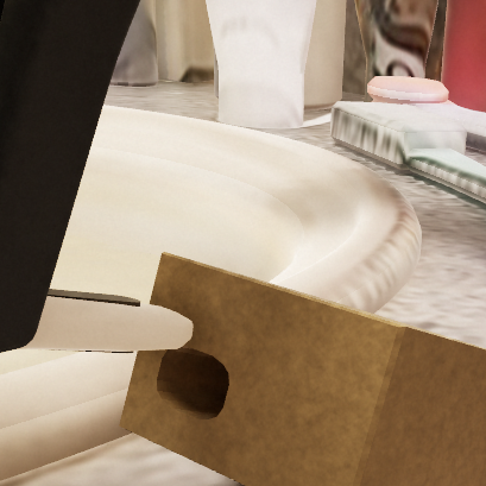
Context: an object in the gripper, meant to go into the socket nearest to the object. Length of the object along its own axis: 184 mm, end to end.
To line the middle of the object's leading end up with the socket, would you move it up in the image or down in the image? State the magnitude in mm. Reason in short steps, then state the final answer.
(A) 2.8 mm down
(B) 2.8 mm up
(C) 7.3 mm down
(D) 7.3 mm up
Leading end at [184, 328], socket at [191, 382]
Gap along the axis ≈ 2.5 mm
Pushed straight in, it lands at [197, 331]
Its miss has a component of 51.4 px up in the image
Scale that way ≈ 7.06 px/mm
Offset = 51.4 / 7.06 = 7.3 mm
=> C
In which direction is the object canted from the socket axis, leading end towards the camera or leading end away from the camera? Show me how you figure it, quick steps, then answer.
Leading end at [184, 328]
10 mm back along its center line: [121, 324]
If it were straight, that would be at [126, 315]
The difference has a component of 4.5 px away from the camera
At about 4.95 px/mm, that's 4.5 / 4.95 = 0.9 mm
Its tail end leans asin(0.9 / 10) = 5° that way, so its leading end points towards the camera
=> Towards
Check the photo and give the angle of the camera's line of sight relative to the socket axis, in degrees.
48°
